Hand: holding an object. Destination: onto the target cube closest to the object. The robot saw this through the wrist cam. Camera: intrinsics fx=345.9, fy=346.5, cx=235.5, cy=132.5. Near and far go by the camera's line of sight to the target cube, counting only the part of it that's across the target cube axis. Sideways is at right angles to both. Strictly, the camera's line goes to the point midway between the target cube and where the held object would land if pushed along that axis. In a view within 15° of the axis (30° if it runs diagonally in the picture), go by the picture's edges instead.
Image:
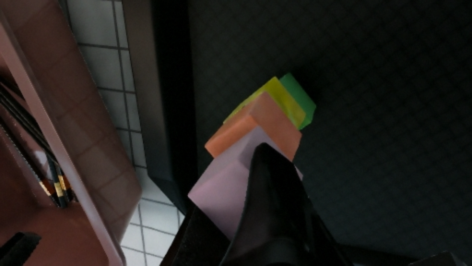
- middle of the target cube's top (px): (246, 155)
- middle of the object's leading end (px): (256, 166)
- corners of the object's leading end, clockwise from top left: (213, 159), (259, 124), (304, 175), (255, 204)
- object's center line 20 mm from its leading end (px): (246, 188)
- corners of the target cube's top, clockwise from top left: (202, 146), (248, 111), (293, 164), (244, 193)
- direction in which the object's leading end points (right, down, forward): [0.30, -0.42, 0.86]
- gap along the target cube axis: 2.6 mm
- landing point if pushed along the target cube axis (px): (258, 164)
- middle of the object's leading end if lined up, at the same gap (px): (244, 157)
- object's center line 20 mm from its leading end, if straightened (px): (245, 188)
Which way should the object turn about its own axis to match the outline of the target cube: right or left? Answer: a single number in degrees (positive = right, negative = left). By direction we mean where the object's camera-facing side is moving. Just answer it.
1
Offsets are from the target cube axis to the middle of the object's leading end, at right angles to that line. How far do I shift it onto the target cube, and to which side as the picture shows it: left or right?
7.8 mm to the left
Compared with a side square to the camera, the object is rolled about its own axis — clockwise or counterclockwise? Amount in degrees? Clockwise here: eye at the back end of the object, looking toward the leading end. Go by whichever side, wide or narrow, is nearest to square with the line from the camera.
25 deg clockwise
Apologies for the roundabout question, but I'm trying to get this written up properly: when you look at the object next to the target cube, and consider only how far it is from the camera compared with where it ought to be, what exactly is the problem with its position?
It's too far from the camera
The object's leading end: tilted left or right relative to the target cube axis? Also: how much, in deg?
1 deg left
